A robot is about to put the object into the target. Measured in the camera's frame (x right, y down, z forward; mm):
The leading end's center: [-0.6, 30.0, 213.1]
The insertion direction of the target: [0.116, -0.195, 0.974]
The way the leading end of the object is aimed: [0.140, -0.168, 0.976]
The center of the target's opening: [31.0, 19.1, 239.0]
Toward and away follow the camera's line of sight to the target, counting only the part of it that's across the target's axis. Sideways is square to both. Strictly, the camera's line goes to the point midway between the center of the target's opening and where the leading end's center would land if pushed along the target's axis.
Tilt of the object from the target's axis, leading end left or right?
Right
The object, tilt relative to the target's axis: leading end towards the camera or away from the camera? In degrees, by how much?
1° away
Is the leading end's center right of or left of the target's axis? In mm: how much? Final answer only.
27.0 mm left
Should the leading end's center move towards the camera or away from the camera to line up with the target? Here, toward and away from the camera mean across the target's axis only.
Towards
